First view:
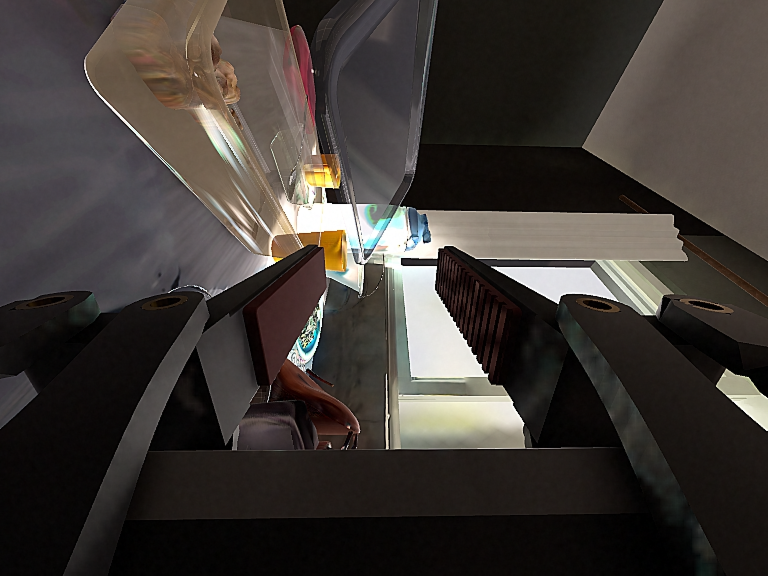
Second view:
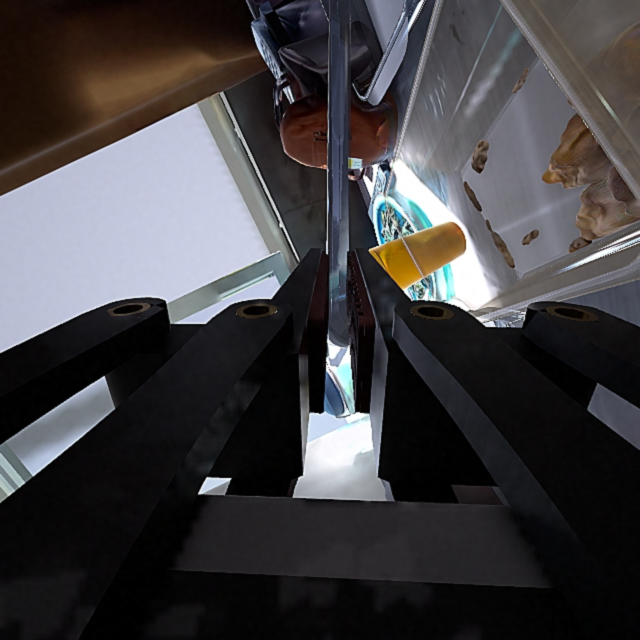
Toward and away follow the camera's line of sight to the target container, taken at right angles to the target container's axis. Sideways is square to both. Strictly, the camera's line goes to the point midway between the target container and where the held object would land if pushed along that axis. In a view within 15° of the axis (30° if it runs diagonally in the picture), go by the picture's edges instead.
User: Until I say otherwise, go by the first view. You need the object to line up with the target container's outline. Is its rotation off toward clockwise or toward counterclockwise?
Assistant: It's off toward counterclockwise.
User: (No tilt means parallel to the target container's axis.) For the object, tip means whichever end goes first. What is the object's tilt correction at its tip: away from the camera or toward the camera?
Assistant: The tip needs 21° toward the camera.
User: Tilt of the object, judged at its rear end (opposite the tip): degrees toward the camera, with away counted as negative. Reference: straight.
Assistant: 21°
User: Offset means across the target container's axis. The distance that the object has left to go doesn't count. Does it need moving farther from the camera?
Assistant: Yes.
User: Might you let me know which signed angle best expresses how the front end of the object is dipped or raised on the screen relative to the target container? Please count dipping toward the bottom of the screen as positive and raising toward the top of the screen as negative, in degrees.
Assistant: -16°
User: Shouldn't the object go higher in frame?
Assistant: No
